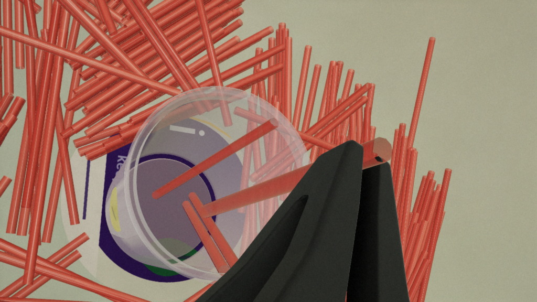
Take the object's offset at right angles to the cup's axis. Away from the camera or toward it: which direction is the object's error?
Toward the camera.

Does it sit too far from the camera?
No.

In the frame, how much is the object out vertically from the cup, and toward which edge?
8.7 mm, toward the bottom edge
